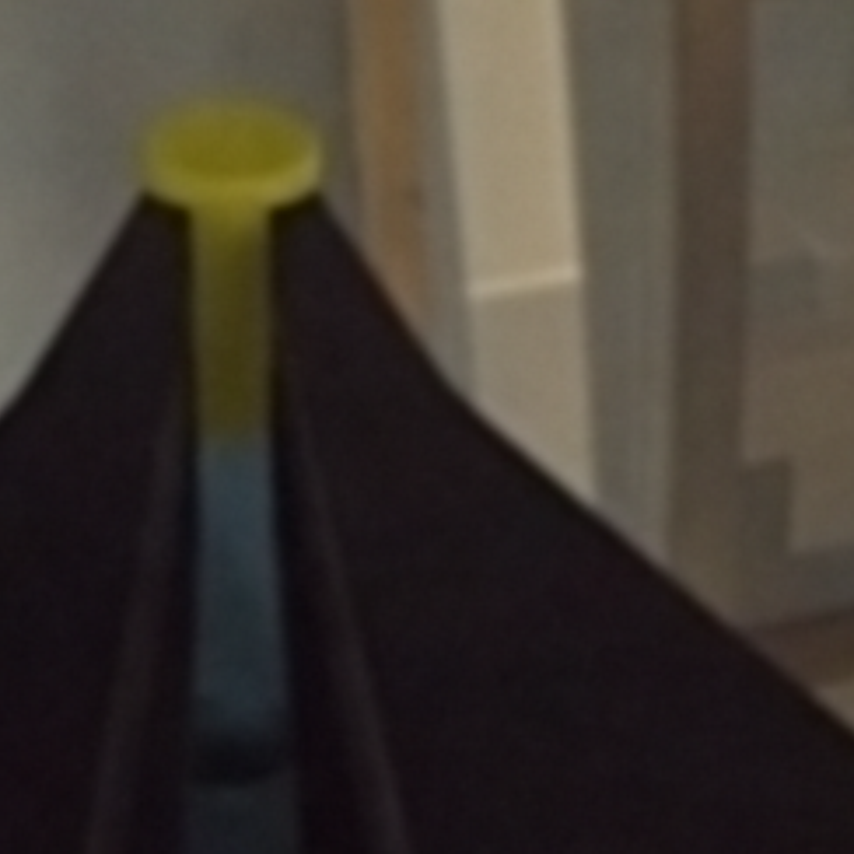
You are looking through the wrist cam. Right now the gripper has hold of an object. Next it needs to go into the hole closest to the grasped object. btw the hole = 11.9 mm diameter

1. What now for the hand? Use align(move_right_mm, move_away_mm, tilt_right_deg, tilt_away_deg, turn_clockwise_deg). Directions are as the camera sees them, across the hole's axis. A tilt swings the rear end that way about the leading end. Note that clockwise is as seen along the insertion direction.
align(-1.4, -5.6, -4, 10, 0)
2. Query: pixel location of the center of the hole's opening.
(224, 739)
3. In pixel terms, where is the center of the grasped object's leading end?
(223, 430)
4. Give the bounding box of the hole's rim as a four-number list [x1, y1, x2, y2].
[146, 693, 302, 788]
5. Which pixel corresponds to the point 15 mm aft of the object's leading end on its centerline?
(227, 255)
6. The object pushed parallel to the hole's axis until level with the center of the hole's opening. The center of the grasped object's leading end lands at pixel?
(239, 695)
